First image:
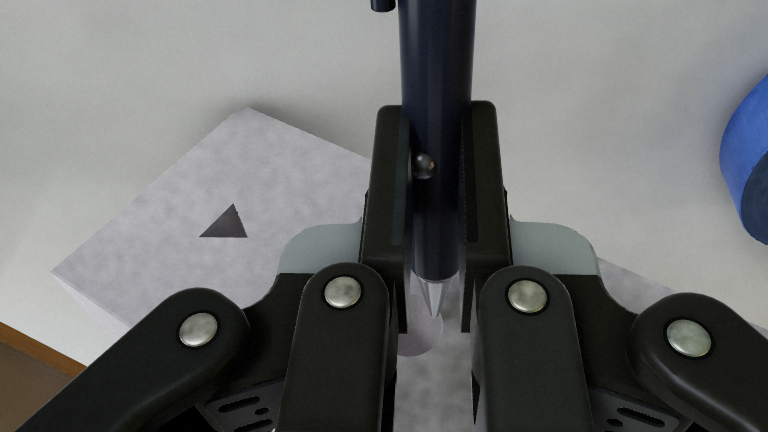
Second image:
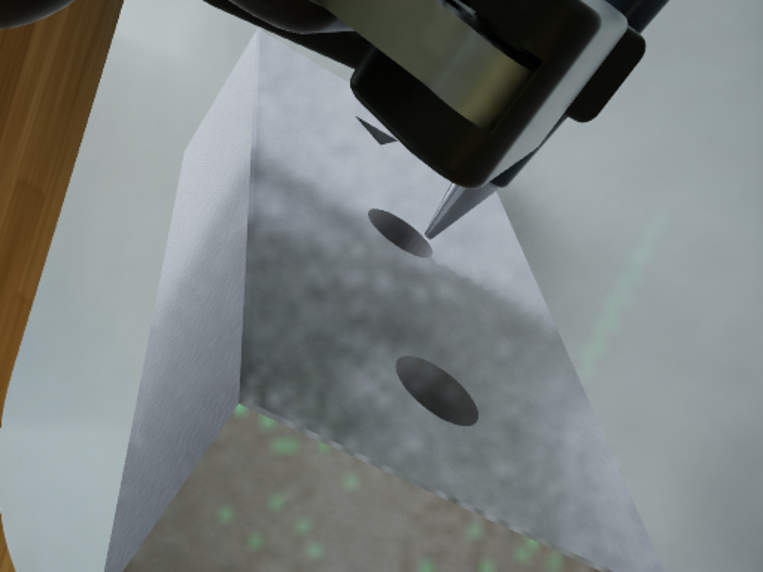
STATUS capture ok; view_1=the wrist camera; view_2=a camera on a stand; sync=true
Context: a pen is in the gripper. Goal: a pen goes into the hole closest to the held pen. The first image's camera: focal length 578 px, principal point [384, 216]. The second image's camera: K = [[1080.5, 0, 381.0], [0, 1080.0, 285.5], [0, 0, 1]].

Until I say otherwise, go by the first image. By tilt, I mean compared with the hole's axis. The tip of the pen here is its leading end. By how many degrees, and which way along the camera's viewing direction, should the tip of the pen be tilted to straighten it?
7.6° away from the camera
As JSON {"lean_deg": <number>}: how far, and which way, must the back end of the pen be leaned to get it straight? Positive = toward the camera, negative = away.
{"lean_deg": 7.6}
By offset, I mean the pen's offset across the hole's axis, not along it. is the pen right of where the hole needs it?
yes
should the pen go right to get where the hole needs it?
no
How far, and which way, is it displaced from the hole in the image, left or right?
6.8 mm right
